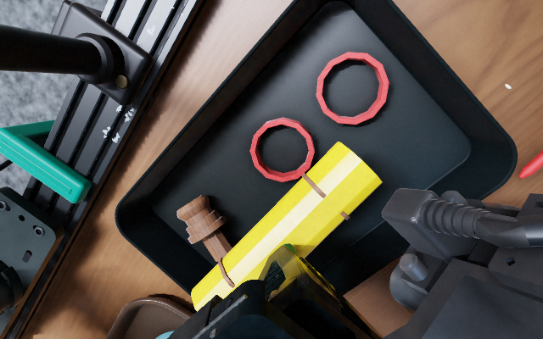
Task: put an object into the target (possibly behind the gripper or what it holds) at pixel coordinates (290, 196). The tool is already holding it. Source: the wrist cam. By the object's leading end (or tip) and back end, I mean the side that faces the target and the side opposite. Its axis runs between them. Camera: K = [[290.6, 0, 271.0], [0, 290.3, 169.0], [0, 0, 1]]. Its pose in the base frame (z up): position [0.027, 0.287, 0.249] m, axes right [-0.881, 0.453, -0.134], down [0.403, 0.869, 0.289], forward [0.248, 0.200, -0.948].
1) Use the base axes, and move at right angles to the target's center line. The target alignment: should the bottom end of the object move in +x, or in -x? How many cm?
-x, 1.4 cm

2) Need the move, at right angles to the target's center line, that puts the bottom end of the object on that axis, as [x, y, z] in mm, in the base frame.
[-13.7, -19.8, 0.0]

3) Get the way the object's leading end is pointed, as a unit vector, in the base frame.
[0.22, -0.05, -0.97]

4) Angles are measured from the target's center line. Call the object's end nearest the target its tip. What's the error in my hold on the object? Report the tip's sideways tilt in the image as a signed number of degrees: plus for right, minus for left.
-12°

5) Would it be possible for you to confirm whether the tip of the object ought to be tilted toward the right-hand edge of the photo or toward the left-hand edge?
It ought to be tilted toward the right-hand edge.

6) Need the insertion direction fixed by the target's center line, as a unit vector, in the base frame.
[0.00, 0.00, -1.00]

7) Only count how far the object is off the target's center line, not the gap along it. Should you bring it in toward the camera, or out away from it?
In toward the camera

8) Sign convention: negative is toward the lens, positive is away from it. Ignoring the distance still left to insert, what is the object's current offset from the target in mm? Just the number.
24

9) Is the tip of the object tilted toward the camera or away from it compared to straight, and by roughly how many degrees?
Away from the camera, 5°

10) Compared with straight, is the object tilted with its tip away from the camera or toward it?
It's tilted with its tip away from the camera.
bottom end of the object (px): [283, 236]
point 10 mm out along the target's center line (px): [289, 201]
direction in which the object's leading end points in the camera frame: [-0.09, -0.24, 0.97]
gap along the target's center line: 1.9 cm
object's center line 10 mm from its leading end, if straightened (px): [281, 243]
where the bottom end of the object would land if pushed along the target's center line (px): [285, 224]
